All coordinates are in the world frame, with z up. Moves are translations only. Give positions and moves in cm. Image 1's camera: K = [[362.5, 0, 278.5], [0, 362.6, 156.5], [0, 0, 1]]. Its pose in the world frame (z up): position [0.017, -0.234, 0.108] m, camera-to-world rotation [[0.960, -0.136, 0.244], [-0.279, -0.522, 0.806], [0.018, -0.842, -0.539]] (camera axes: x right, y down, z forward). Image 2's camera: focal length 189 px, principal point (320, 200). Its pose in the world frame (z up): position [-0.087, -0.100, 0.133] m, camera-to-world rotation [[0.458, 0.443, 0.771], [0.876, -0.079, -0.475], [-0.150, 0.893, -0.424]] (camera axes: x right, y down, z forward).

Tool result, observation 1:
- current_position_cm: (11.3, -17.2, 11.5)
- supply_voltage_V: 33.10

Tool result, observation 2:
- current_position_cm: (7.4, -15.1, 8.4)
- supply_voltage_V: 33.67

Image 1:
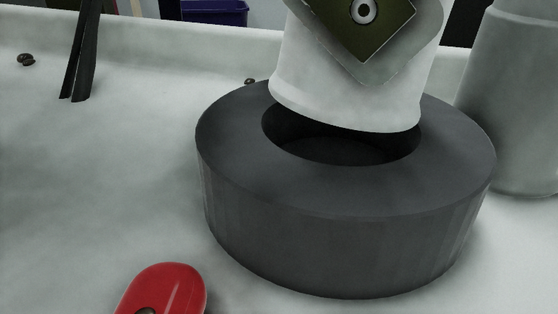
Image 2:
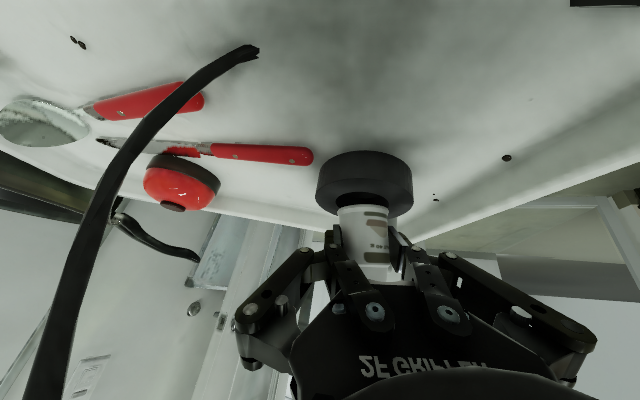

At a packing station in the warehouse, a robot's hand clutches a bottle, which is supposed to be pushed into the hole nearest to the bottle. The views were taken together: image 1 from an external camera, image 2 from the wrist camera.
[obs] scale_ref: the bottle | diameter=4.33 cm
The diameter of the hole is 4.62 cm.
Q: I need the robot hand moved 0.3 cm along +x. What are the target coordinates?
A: (7.7, -15.1, 8.4)
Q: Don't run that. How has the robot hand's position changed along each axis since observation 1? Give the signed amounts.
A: (-3.9, 2.1, -3.1)
